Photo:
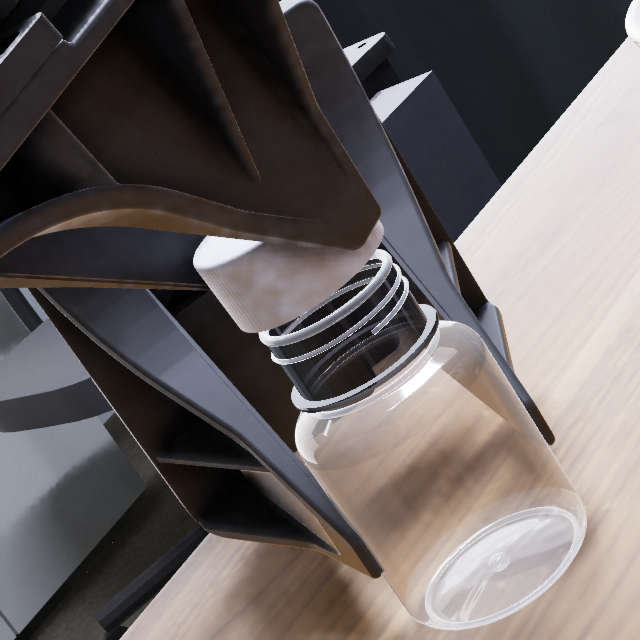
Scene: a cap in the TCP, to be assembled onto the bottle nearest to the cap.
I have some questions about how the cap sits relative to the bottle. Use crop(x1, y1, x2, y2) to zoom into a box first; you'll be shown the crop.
crop(200, 180, 460, 440)
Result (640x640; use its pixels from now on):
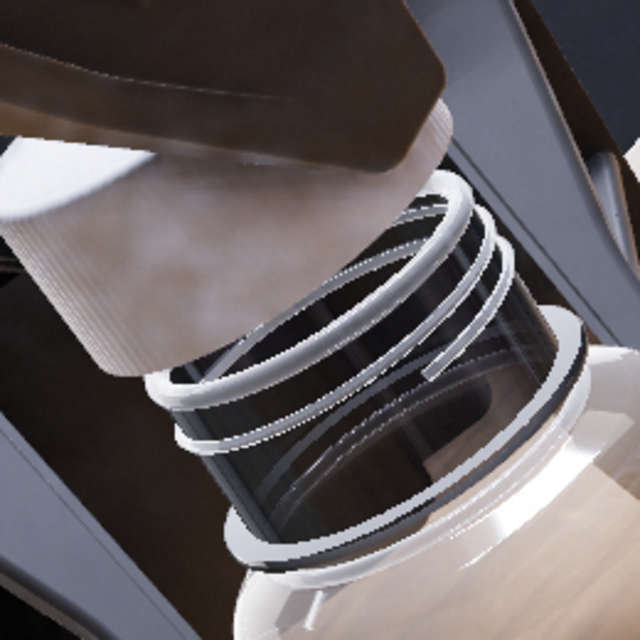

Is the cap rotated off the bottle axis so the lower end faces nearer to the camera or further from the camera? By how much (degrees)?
further, 1 degree

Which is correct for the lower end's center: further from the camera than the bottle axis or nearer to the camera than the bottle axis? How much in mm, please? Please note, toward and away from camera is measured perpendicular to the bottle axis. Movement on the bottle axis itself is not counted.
further, 1 mm

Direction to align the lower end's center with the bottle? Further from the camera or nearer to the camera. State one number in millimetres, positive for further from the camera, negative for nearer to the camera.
-1

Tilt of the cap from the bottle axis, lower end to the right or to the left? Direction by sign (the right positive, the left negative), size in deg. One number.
3

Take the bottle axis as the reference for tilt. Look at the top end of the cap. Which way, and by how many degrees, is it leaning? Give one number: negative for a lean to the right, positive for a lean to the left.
+3°

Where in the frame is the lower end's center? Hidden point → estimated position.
(274, 241)

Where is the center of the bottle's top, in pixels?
(300, 277)

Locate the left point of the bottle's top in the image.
(139, 382)

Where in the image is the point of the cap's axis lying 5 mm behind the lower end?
(241, 196)

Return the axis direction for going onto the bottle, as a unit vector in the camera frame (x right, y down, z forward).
[0.52, 0.80, 0.30]

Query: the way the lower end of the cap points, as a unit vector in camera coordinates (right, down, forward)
[0.56, 0.76, 0.32]

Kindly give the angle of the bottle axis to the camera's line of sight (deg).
73 degrees

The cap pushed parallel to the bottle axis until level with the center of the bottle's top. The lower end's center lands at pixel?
(297, 276)

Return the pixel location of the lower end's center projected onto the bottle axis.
(277, 242)
